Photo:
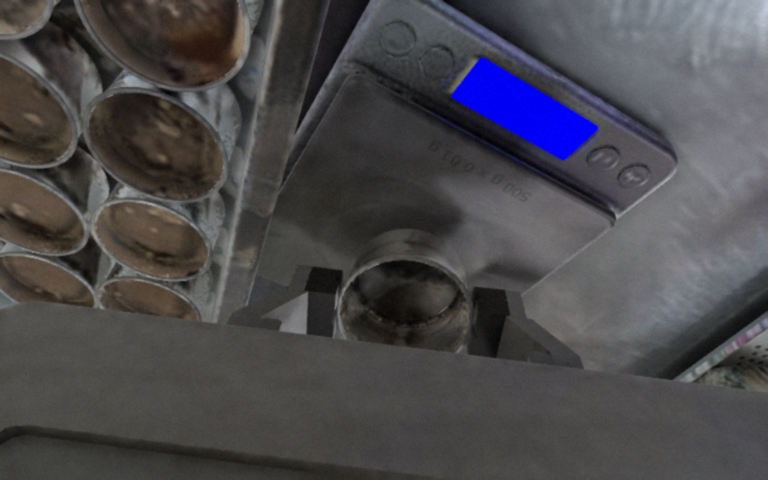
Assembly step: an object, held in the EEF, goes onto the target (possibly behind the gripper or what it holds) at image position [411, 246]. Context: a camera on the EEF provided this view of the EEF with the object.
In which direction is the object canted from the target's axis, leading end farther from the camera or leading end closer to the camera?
Farther
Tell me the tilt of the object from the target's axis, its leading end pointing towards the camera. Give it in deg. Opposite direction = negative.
-21
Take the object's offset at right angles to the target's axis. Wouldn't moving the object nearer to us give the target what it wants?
Yes
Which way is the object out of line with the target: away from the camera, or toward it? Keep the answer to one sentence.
It is out of line away from the camera.
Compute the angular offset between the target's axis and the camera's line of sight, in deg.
48 degrees
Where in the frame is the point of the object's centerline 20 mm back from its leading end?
[405, 310]
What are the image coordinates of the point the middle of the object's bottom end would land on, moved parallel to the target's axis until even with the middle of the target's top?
[410, 248]
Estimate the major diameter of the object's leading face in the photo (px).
113 px
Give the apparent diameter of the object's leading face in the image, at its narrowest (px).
97 px
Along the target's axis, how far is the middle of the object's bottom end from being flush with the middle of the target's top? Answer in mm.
13.8 mm
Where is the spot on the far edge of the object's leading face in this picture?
[403, 324]
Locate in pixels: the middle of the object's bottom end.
[407, 277]
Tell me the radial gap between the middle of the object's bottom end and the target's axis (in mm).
0.9 mm
